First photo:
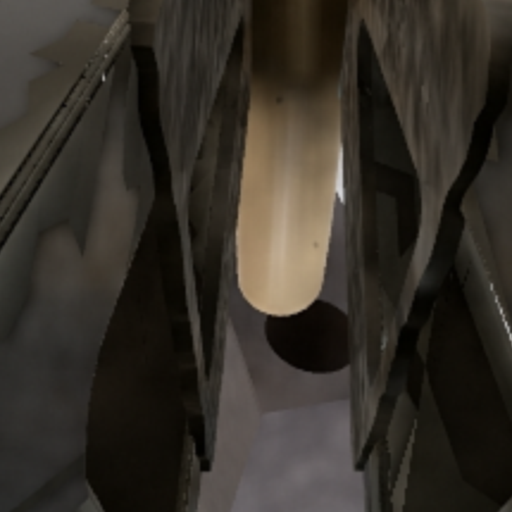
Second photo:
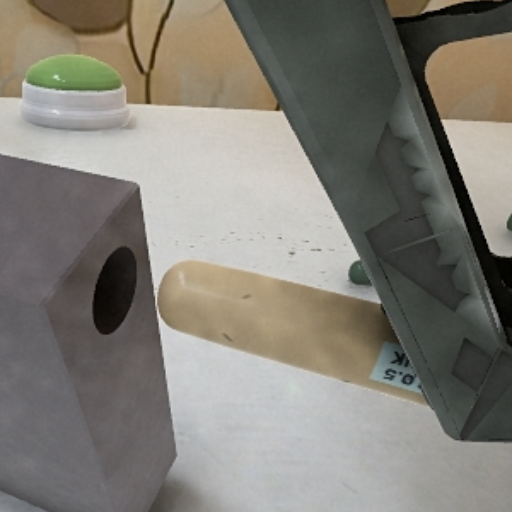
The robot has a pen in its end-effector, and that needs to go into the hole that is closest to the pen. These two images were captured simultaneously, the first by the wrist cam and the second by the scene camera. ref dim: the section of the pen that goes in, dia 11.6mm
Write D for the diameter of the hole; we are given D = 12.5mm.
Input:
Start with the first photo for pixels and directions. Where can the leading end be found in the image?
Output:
[279, 301]
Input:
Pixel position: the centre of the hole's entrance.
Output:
[312, 333]
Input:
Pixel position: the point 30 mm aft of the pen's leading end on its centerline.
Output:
[292, 85]
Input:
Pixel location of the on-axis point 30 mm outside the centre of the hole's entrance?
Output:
[377, 150]
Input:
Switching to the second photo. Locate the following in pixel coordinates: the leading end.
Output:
[160, 288]
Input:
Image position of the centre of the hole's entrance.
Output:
[116, 291]
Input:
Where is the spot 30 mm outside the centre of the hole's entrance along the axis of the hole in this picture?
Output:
[330, 351]
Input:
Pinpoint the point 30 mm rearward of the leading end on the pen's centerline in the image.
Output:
[369, 345]
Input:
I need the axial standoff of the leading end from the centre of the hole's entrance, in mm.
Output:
4.3 mm
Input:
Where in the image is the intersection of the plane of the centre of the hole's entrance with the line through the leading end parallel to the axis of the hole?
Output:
[133, 281]
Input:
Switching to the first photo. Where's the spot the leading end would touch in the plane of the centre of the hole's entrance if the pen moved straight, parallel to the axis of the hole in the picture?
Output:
[272, 323]
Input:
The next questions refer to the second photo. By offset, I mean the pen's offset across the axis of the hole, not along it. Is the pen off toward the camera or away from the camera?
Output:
away from the camera
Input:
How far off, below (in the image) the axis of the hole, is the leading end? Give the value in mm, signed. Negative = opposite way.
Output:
-2.0
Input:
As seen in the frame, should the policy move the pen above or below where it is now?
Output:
Below
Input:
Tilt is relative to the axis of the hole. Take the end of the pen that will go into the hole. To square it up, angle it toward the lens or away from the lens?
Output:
Away from the lens
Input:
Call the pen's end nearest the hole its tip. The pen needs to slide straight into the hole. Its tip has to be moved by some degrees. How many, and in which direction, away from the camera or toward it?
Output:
10 degrees, away from the camera.
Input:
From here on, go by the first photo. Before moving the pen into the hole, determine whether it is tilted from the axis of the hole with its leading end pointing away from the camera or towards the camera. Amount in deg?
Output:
Towards, 3 degrees
